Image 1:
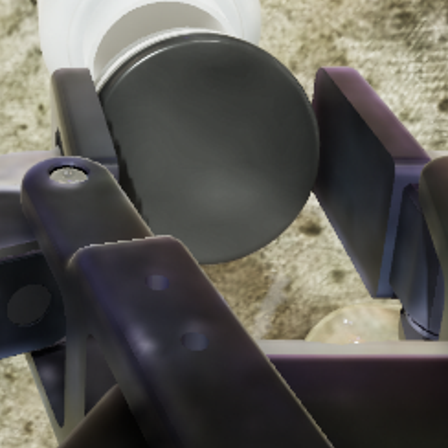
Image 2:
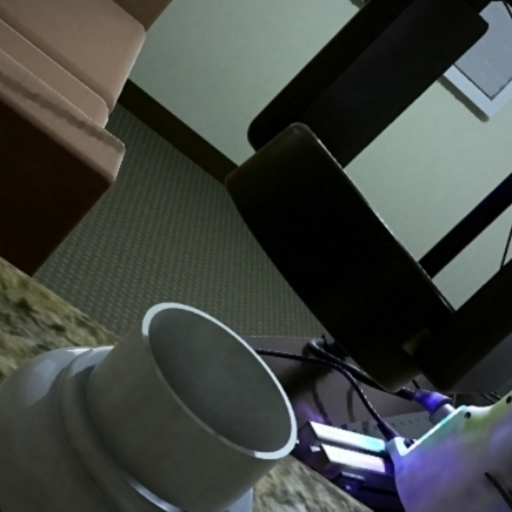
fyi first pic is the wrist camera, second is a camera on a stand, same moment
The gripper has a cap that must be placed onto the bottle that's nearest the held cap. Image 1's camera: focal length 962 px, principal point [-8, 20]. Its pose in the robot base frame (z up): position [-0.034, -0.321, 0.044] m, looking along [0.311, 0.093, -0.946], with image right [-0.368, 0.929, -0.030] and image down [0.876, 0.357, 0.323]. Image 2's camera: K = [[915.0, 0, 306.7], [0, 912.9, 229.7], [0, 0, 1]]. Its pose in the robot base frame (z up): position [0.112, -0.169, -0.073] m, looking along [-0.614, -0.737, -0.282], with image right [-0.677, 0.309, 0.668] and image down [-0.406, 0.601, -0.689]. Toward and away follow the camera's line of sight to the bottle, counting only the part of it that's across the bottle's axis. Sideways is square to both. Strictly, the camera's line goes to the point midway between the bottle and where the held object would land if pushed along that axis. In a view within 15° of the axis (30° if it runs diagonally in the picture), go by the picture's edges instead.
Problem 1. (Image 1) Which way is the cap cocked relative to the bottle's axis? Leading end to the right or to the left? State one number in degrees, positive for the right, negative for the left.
-6
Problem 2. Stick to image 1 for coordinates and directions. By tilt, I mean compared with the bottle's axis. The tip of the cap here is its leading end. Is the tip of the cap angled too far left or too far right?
Too far left
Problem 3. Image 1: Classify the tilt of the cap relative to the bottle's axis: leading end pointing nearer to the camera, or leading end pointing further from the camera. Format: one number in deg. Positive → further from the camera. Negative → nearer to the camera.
13
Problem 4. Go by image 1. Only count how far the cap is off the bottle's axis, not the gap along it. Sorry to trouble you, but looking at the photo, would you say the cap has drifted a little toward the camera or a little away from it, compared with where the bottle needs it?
away
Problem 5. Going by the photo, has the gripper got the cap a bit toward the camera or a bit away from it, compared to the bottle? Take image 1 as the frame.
A bit away from the camera, 4.2 mm.
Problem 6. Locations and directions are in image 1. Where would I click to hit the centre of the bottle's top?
[164, 69]
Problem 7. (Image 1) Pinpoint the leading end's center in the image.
[188, 135]
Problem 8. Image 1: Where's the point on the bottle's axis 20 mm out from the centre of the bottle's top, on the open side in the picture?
[179, 109]
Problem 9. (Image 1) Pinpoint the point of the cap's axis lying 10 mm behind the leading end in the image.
[198, 147]
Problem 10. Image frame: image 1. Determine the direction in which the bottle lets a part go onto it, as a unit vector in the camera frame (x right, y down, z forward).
[0.03, -0.32, 0.95]
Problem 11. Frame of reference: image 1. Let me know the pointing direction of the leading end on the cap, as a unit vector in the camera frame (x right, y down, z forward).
[0.02, -0.08, 1.00]
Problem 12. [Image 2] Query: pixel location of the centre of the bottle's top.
[222, 376]
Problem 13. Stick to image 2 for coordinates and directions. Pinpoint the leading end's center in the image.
[309, 285]
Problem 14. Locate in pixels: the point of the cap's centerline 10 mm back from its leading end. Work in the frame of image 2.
[362, 242]
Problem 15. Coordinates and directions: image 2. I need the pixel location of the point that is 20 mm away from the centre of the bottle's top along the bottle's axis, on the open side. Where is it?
[306, 292]
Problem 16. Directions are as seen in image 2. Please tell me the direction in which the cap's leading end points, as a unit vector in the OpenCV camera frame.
[-0.78, 0.62, 0.07]
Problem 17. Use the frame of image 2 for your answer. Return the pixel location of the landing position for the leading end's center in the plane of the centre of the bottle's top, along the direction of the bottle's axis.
[211, 383]
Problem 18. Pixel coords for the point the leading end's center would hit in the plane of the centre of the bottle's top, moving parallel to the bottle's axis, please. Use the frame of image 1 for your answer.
[170, 87]
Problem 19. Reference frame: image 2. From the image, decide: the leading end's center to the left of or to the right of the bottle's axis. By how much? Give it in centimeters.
Left, 0.05 cm
